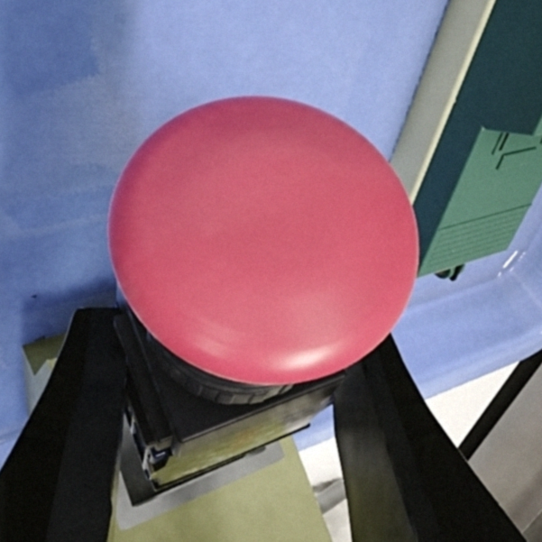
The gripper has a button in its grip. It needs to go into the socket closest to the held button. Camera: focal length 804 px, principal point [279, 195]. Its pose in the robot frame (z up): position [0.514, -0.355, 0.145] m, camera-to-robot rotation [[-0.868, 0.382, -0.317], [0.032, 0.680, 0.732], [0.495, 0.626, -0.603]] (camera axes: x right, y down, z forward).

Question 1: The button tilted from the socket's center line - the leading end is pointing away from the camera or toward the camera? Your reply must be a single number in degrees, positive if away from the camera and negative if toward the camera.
9

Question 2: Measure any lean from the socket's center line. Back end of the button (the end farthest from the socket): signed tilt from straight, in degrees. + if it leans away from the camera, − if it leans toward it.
-9°

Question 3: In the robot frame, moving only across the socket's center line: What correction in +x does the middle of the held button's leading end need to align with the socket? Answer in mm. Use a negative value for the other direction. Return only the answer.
-6.5

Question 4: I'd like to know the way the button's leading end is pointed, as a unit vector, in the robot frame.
[0.07, 0.95, -0.30]

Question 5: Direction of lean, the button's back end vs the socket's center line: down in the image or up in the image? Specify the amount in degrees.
up, 11 degrees

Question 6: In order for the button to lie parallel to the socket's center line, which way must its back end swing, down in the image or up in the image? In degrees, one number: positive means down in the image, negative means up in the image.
11

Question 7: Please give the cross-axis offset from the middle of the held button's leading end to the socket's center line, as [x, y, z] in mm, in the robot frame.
[-6.5, 2.4, 1.3]

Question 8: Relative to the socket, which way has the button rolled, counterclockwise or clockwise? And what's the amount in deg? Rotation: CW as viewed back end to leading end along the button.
clockwise, 1 degree

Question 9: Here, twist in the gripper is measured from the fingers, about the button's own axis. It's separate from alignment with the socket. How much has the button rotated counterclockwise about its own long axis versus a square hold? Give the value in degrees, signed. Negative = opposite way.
21

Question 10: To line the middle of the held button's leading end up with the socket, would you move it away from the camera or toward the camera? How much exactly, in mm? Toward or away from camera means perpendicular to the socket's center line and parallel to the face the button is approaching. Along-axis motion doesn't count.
away, 6.6 mm

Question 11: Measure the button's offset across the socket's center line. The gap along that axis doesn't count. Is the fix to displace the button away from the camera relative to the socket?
Yes

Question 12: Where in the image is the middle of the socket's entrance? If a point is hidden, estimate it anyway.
[180, 415]

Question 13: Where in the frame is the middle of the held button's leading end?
[207, 389]

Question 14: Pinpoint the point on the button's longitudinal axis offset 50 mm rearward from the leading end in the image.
[241, 297]

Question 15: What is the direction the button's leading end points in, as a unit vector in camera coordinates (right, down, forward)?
[-0.18, 0.48, 0.86]

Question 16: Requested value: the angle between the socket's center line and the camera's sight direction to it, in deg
19 degrees

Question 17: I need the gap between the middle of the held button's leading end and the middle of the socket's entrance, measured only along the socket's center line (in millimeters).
41.0 mm

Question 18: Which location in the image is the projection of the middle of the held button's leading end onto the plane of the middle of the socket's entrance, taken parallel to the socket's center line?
[153, 418]

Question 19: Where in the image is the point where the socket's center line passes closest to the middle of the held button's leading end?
[239, 385]
